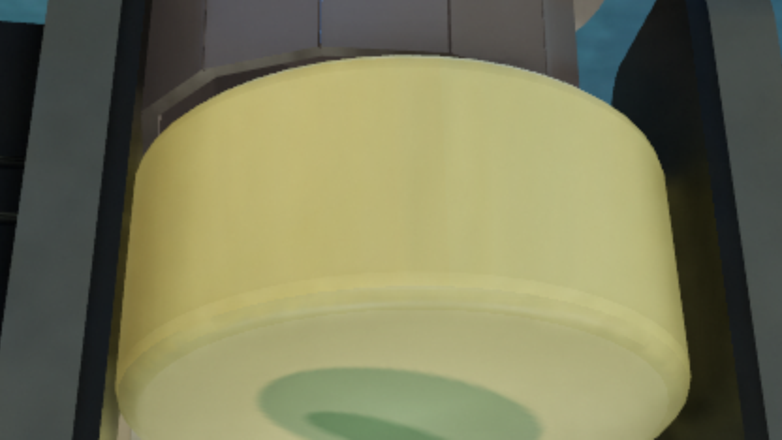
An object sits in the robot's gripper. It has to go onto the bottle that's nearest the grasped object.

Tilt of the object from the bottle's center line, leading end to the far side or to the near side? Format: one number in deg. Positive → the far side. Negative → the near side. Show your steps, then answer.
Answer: If it were straight, the object would be seen about 68° from end-on
It's seen about 62° from end-on
Its rear end leans 68 - 62 = 6° to the near side, so its leading end points to the far side
Answer: 6
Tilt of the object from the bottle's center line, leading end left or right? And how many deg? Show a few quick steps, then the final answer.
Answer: Leading end at (397, 191)
10 mm back along its center line: (400, 312)
If it were straight, that would be at (399, 318)
The difference has a component of 1.4 px right
At about 13.67 px/mm, that's 1.4 / 13.67 = 0.1 mm
Its rear end leans asin(0.1 / 10) = 1° that way, so its leading end points left
Answer: left, 1 degree
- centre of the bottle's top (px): (357, 147)
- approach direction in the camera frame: [-0.01, -0.89, 0.47]
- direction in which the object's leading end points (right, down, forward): [-0.02, -0.83, 0.56]
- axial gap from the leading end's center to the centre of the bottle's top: 3.6 mm
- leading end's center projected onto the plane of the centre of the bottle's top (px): (397, 148)
